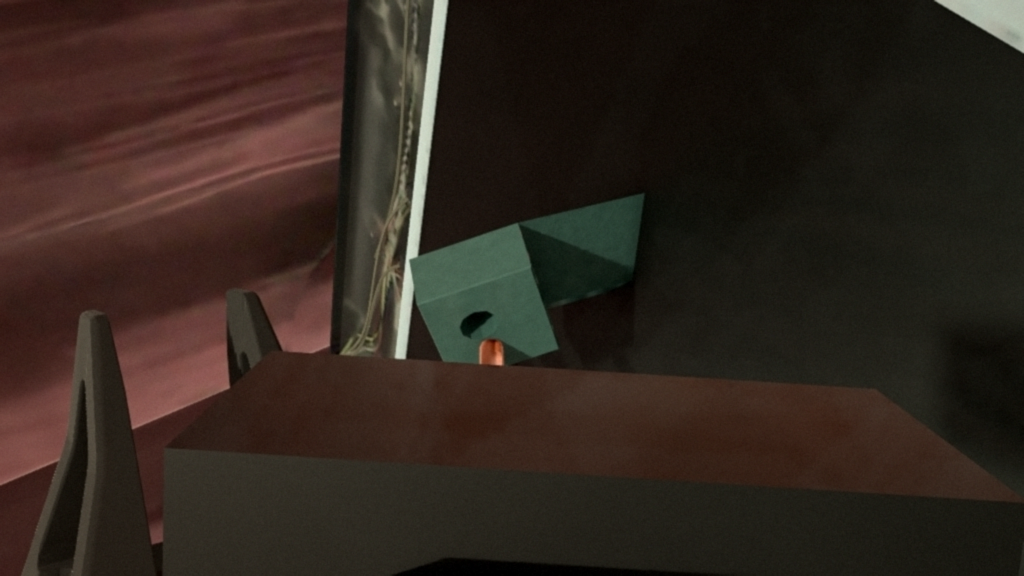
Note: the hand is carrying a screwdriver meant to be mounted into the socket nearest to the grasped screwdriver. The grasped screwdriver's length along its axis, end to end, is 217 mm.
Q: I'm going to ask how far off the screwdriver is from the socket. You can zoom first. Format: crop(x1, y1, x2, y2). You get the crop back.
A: crop(440, 300, 540, 400)
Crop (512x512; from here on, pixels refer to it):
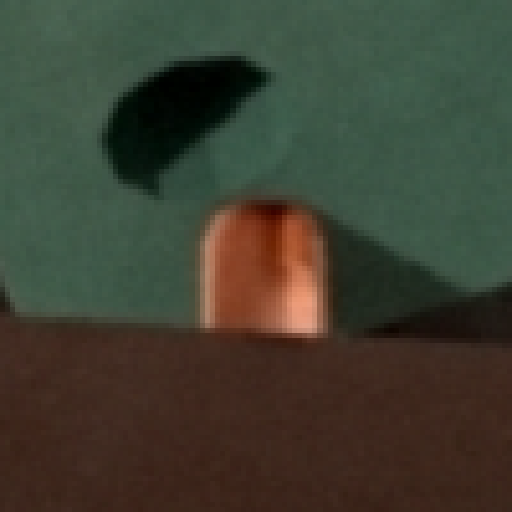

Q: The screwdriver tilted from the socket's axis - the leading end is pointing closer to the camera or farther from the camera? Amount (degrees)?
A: farther, 3°

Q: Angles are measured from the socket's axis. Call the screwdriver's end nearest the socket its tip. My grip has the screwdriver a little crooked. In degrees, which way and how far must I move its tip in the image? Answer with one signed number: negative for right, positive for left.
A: 10°

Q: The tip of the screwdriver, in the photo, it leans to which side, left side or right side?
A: right

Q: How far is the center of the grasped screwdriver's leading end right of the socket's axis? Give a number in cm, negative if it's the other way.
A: 0.17

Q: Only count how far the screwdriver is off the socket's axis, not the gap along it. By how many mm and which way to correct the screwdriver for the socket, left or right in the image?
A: 1.7 mm left

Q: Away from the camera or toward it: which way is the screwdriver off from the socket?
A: away

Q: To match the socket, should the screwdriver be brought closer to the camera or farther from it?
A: Closer

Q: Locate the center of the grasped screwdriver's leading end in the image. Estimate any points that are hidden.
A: [263, 242]

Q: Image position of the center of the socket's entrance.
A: [199, 129]

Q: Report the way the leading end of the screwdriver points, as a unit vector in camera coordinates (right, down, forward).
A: [0.00, -0.63, 0.78]

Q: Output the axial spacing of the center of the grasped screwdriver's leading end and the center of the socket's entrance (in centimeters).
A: 0.06 cm

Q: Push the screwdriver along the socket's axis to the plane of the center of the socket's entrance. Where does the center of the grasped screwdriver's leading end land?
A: [261, 234]
